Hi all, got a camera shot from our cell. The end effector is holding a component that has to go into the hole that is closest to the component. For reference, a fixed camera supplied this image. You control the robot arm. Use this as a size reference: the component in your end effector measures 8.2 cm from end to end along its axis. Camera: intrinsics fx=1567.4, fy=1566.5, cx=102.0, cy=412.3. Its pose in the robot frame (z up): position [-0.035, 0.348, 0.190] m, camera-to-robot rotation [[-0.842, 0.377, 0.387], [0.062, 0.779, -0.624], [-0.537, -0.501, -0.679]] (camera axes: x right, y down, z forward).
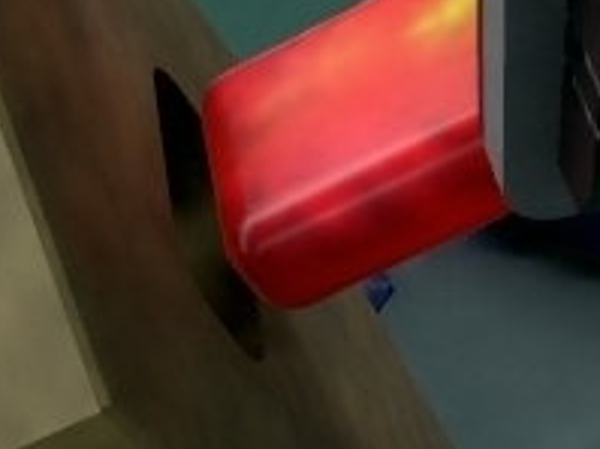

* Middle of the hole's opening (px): (207, 209)
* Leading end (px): (223, 205)
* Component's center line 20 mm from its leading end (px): (433, 101)
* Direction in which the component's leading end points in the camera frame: [-0.86, 0.39, 0.33]
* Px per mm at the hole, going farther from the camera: 3.0
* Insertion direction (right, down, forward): [-0.84, 0.38, 0.38]
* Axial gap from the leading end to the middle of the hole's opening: 2 mm
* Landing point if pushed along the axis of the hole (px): (201, 216)
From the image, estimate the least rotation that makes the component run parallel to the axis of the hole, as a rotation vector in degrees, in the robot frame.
[0, 2, -2]
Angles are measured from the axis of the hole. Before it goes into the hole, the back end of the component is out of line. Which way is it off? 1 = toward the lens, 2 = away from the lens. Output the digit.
2
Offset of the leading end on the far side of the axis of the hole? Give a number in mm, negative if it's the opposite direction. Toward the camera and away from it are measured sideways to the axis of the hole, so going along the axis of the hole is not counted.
-3
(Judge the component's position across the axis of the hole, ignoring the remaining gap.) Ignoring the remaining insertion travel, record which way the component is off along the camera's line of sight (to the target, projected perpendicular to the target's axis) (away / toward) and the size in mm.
Toward, 3 mm
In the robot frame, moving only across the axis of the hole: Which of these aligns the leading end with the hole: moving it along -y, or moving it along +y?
-y
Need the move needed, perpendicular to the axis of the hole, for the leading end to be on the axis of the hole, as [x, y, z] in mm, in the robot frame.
[0.0, -2.2, -1.7]
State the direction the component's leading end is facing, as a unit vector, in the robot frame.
[1.00, 0.04, 0.04]
